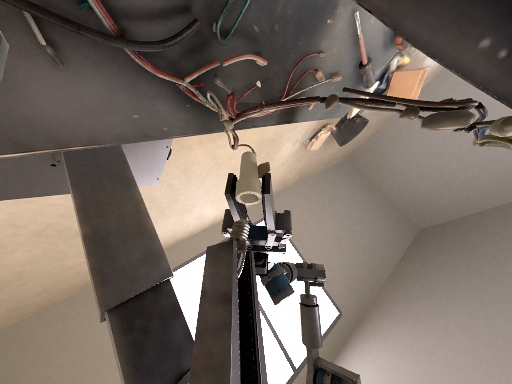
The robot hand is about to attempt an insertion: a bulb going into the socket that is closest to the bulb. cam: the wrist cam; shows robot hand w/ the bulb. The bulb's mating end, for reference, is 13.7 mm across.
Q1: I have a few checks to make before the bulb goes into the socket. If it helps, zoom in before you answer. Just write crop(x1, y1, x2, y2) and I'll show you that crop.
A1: crop(200, 170, 300, 270)
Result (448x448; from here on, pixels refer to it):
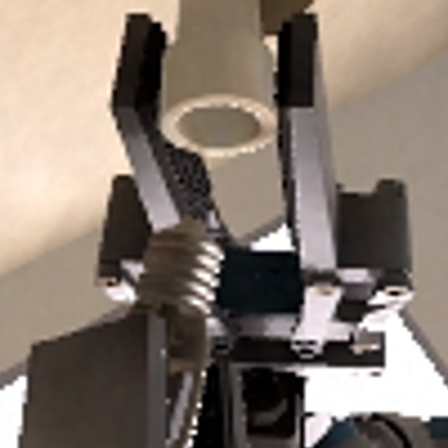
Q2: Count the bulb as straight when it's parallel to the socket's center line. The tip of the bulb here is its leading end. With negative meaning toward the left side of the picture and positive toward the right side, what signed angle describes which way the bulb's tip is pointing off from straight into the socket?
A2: +13°
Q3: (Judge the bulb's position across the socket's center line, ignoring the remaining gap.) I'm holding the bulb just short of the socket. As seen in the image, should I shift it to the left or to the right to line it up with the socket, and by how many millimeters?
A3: To the right, 4.2 mm
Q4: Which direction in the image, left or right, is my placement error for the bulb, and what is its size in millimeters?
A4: Left, 4.2 mm
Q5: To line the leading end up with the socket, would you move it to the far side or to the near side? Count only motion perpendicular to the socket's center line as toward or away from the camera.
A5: near side
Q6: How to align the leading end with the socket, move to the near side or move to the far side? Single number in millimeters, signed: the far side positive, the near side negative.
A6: -10.2
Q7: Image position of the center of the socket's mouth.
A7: x=218, y=128
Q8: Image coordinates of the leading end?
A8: x=193, y=220
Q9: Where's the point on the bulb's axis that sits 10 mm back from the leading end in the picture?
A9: x=179, y=272
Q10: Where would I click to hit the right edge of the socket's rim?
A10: x=260, y=128
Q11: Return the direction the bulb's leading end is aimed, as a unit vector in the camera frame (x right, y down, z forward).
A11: [0.21, -0.85, 0.49]
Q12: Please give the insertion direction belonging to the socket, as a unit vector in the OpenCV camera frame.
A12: [-0.02, -0.84, 0.54]
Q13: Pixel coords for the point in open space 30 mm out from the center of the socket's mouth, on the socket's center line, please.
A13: x=217, y=290
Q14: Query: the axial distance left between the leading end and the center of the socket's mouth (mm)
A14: 13.6 mm
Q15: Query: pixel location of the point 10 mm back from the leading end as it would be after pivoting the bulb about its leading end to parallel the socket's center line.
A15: x=192, y=273
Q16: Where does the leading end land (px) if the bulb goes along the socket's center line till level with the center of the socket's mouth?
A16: x=195, y=154
